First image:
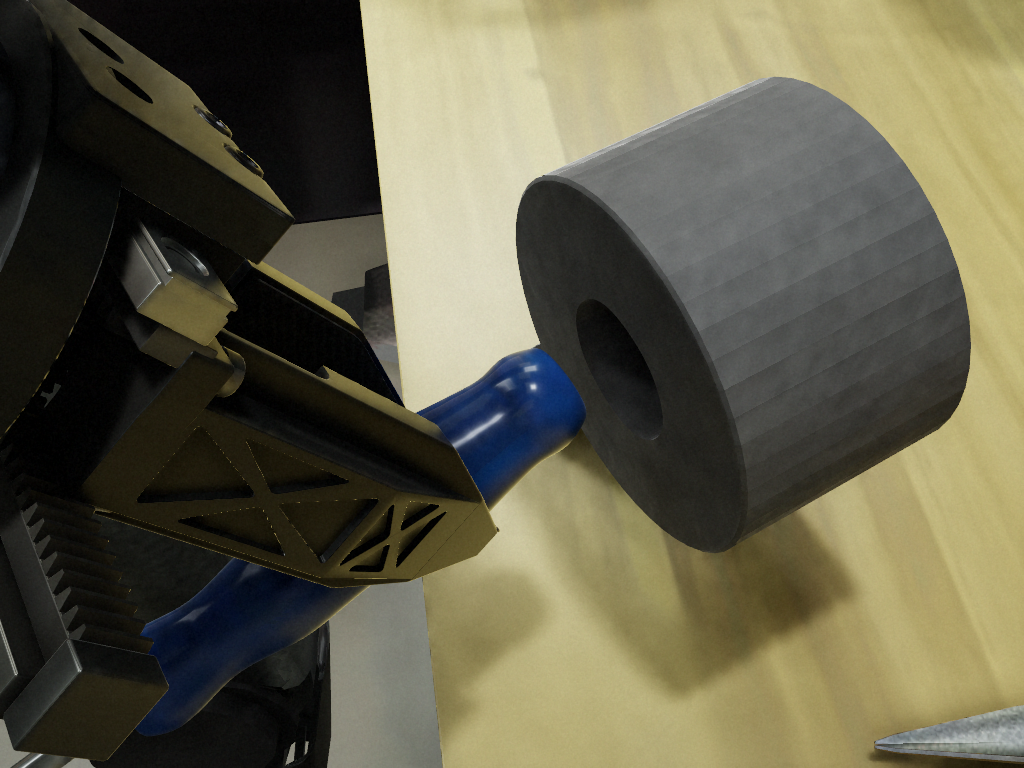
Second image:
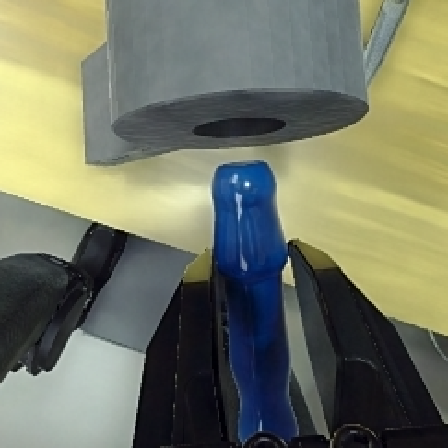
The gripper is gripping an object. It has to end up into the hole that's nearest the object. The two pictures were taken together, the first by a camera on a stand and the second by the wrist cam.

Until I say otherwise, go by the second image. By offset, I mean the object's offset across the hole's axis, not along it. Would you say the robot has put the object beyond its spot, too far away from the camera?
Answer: No
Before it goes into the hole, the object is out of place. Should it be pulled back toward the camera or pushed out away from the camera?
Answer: Pushed out
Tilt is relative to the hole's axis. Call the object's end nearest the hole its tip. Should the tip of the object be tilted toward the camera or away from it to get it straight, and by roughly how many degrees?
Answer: Away from the camera, 12°
